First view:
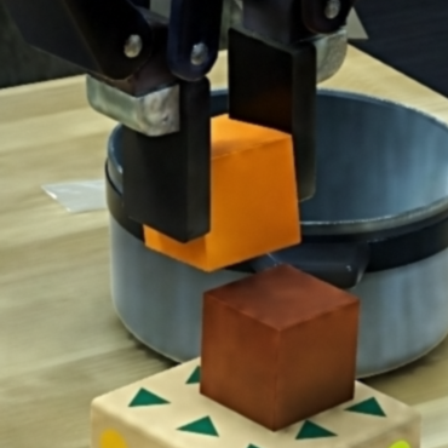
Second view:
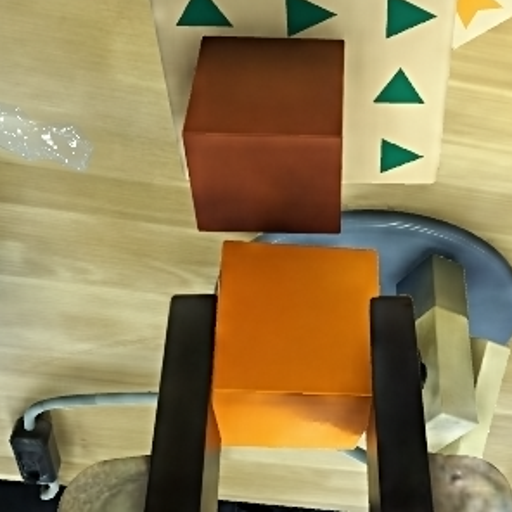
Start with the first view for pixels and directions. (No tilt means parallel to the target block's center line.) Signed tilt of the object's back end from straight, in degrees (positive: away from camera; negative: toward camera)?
+5°
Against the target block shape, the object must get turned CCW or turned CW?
CCW
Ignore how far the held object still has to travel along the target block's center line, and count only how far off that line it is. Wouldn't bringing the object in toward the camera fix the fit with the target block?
Yes
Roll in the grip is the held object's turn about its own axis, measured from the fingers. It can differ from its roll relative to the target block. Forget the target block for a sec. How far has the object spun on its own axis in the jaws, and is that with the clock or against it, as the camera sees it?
7 degrees with the clock
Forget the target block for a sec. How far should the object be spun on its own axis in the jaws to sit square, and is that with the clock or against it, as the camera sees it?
7 degrees against the clock
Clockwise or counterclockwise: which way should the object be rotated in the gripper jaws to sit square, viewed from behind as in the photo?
Counterclockwise
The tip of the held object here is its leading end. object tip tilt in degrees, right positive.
7
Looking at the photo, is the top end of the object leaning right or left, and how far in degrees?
Left, 7°
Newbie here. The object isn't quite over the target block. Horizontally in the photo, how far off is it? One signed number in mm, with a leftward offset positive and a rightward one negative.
+13.5 mm
